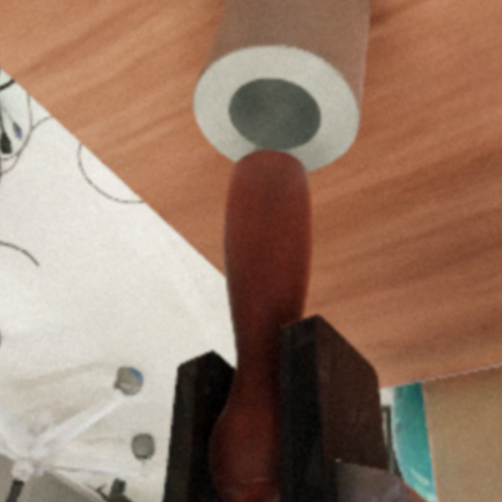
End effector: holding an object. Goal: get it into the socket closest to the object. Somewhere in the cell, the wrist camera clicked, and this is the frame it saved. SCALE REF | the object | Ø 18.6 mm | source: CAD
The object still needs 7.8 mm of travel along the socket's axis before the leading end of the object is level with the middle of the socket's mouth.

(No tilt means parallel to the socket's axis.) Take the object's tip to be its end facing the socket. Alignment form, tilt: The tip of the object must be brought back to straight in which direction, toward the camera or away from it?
The tip must be brought back 3° toward the camera.
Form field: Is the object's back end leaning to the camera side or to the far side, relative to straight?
The back end leans 3° to the camera side.
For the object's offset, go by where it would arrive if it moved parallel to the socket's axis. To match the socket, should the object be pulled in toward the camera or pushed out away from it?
Pulled in
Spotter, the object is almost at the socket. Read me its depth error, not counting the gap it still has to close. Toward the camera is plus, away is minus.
-12 mm
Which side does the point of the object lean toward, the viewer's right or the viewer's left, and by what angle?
The viewer's left, 8°
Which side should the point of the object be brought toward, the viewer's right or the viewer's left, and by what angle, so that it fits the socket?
The viewer's right, 8°
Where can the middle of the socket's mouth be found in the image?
(274, 115)
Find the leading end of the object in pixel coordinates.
(269, 178)
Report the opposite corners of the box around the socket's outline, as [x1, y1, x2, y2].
[228, 78, 321, 149]
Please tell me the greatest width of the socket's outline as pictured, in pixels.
93 px
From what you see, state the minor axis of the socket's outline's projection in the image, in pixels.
70 px
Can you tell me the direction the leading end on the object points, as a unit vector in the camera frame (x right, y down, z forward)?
[0.06, -0.66, 0.75]
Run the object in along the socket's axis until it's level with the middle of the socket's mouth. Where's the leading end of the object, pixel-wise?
(274, 154)
